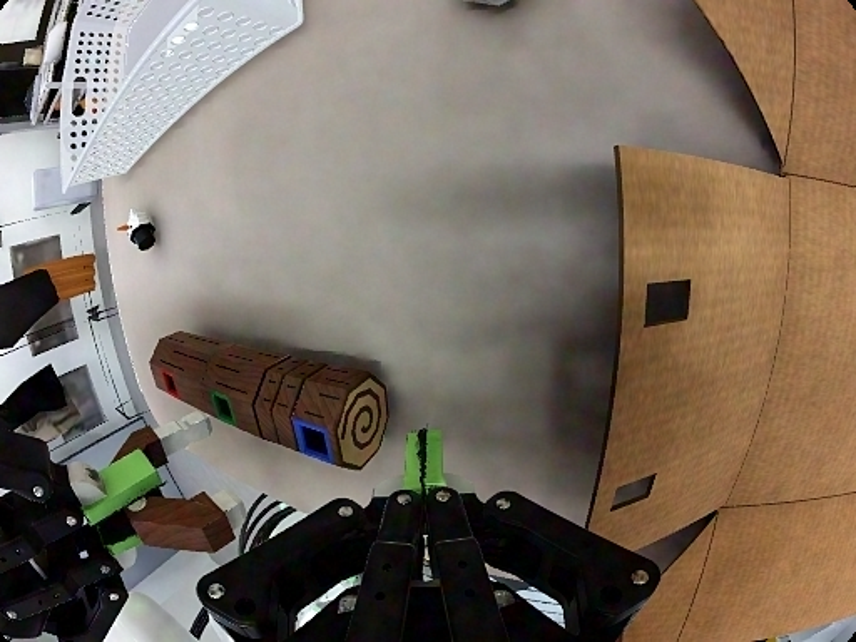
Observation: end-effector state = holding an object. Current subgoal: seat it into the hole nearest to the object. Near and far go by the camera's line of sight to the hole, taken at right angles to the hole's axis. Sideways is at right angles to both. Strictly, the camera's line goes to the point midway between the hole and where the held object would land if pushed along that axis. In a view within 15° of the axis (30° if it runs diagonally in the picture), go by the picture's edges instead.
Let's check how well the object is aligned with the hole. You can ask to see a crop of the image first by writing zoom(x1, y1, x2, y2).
zoom(100, 320, 270, 490)
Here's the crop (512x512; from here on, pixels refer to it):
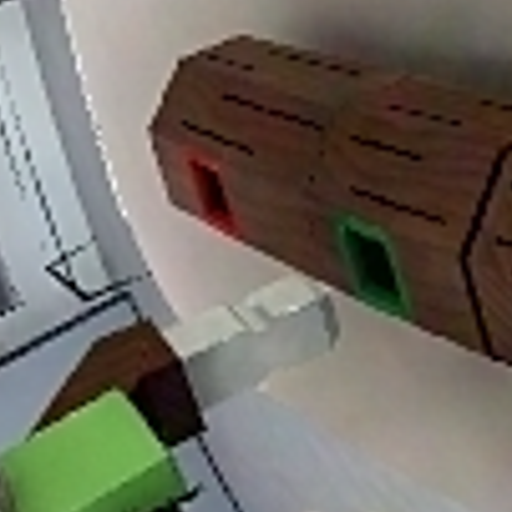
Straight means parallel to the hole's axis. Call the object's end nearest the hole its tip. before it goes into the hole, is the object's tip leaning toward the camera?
yes
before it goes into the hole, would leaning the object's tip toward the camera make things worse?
yes
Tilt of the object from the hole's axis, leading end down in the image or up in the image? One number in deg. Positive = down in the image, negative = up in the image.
6
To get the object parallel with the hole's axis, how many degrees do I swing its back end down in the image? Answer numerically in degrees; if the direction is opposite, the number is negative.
6
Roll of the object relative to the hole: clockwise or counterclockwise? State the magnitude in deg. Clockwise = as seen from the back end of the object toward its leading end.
Can't tell exactly from this view: probably between 12 degrees clockwise and 27 degrees counterclockwise. I'd look again from closer, or from another side.
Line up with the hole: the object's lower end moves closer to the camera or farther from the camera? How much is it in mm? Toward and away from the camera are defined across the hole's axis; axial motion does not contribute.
Unclear from this view: somewhere between 13.0 mm closer and 2.0 mm closer. I'd look again from closer, or from another side.
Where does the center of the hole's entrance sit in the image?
(371, 267)
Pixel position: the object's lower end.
(326, 305)
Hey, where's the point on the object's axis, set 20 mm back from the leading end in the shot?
(239, 344)
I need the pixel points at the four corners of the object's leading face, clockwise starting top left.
(309, 274), (332, 293), (343, 337), (320, 317)
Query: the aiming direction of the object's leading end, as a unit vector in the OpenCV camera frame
[0.52, -0.24, 0.82]
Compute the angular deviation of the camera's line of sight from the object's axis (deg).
73
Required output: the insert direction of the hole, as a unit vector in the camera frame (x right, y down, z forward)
[0.39, -0.29, 0.87]
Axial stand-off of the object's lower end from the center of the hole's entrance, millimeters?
10.4 mm
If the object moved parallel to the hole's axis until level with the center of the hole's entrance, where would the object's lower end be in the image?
(365, 282)
